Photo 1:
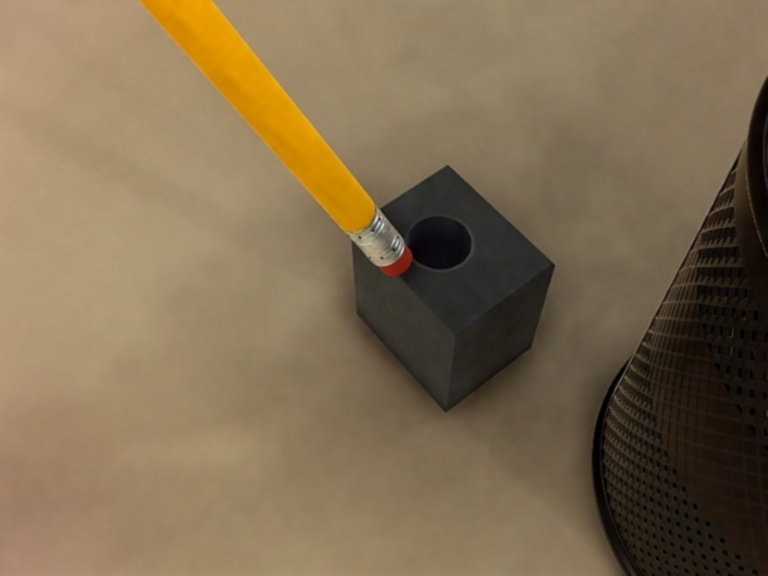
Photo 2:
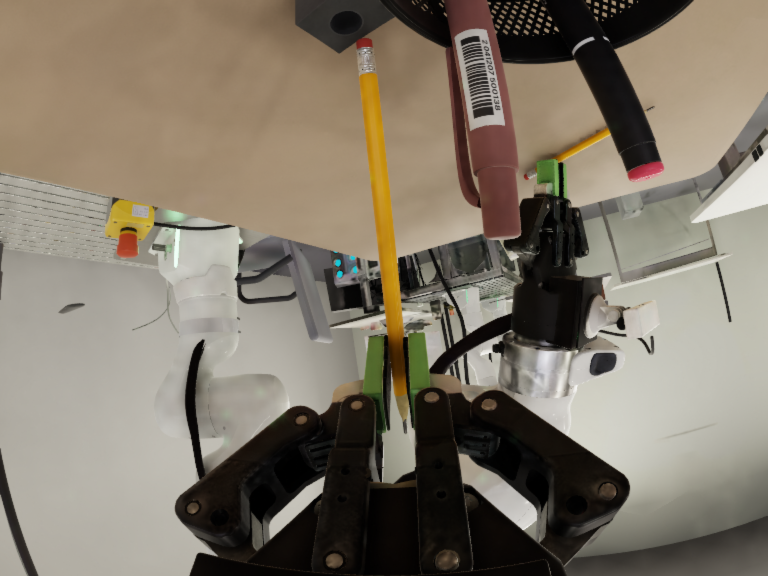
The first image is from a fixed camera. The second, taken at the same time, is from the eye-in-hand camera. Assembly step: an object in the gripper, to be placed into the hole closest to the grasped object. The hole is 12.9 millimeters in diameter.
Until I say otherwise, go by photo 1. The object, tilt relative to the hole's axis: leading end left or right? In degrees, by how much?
right, 25°
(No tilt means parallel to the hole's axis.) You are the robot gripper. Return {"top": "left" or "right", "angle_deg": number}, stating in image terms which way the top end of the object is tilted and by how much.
{"top": "left", "angle_deg": 25}
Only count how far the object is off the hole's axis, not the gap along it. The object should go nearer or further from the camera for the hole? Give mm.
Further, 7 mm.
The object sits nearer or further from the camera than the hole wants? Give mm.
Nearer, 7 mm.
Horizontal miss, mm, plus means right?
-8 mm
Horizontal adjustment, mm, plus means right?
8 mm
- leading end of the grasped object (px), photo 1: (397, 262)
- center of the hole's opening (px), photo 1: (439, 242)
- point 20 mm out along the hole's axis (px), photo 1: (444, 179)
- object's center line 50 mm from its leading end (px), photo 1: (254, 93)
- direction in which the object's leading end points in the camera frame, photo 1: [0.44, 0.48, 0.76]
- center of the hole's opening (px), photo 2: (346, 23)
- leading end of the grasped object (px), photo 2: (363, 40)
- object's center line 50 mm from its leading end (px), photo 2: (376, 152)
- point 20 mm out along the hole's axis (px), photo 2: (351, 53)
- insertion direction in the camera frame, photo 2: [-0.15, -0.97, 0.18]
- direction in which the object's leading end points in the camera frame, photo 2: [-0.11, -0.96, -0.26]
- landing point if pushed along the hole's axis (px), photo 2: (363, 36)
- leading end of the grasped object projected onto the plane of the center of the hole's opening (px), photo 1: (397, 270)
